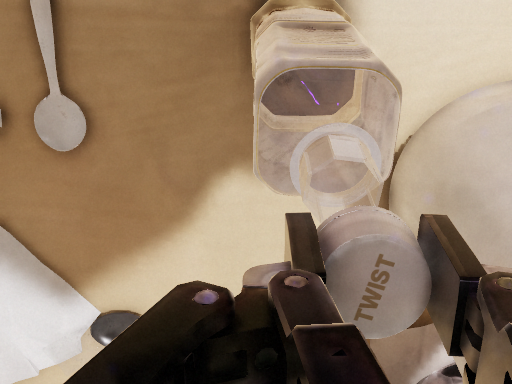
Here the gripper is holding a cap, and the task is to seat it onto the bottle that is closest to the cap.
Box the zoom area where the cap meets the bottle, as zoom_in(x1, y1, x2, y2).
zoom_in(220, 90, 490, 360)
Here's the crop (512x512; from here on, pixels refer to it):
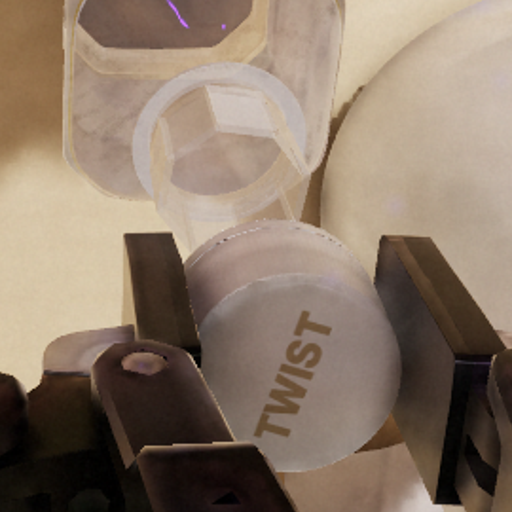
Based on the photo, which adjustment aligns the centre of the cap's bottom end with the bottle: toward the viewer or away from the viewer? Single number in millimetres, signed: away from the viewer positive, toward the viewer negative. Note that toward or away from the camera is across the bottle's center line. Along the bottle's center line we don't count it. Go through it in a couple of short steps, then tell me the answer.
Leading end at (268, 317), bottle at (233, 194)
Gap along the axis ≈ 26.6 mm
Pushed straight on, it lands at (244, 234)
Its miss has a component of 42.1 px away from the viewer
Scale that way ≈ 5.09 px/mm
Offset = 42.1 / 5.09 = 8.3 mm
Answer: -8.3
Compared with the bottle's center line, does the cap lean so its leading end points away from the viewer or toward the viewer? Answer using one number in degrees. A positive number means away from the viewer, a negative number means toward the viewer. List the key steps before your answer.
If it were straight, the cap would be seen about 34° from end-on
It's seen about 24° from end-on
Its back end leans 34 - 24 = 10° toward the viewer, so its leading end points away from the viewer
Answer: 10
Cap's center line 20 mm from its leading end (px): (292, 374)
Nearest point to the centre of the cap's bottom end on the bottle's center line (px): (256, 273)
